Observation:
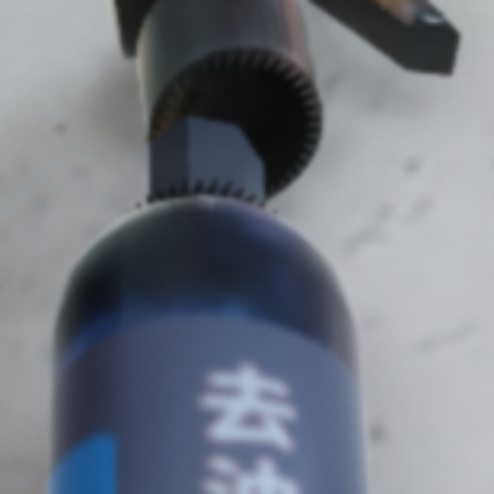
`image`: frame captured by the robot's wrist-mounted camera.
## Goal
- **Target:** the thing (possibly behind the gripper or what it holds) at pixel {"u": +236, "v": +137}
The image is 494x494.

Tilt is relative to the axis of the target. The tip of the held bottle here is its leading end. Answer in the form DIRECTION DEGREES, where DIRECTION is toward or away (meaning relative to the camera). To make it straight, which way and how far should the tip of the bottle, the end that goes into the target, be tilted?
toward 3

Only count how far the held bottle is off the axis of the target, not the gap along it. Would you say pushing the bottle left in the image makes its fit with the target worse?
Yes

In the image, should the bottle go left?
No

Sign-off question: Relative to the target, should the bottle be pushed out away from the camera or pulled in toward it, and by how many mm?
In toward the camera, 2 mm

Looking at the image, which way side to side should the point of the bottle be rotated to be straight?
Left

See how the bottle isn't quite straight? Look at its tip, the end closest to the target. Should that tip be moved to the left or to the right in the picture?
Left

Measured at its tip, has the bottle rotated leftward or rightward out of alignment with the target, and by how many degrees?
Rightward, 6°
